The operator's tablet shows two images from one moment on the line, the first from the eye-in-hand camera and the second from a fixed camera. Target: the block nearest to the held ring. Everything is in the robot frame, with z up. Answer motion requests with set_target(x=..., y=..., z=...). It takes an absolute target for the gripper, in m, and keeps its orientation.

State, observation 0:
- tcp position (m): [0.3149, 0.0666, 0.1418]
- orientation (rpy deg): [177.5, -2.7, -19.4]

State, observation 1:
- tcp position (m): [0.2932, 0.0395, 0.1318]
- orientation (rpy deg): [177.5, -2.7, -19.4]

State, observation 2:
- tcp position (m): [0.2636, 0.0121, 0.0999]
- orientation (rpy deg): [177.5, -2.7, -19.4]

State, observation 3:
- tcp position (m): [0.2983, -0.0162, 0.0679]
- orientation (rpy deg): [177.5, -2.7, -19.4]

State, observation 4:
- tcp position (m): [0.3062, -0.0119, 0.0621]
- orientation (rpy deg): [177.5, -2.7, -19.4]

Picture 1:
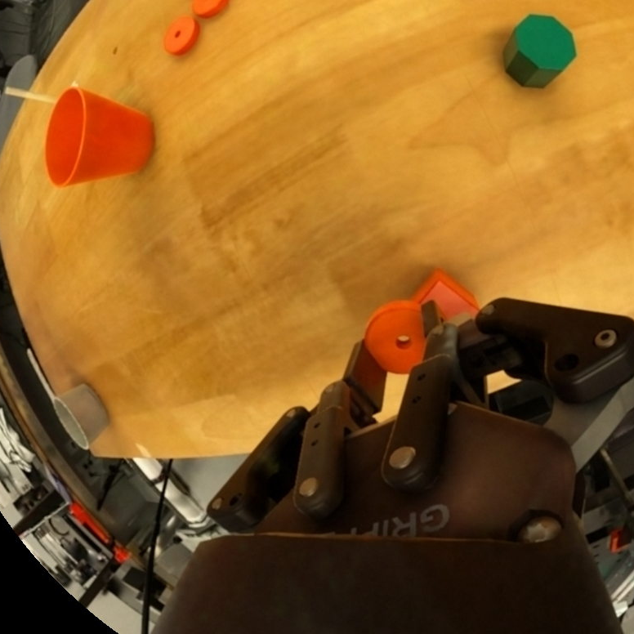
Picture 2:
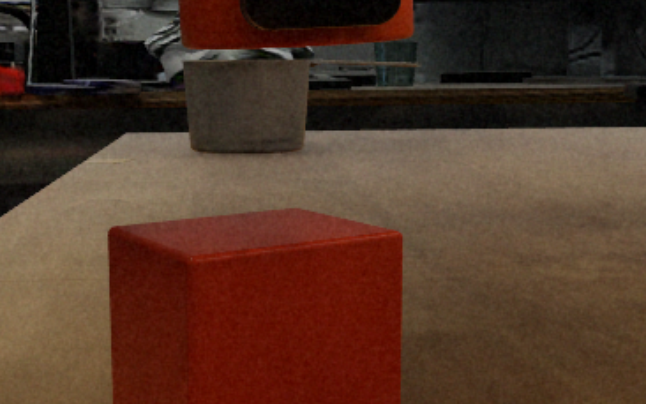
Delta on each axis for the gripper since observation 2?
[0.0426, -0.0240, -0.0378]
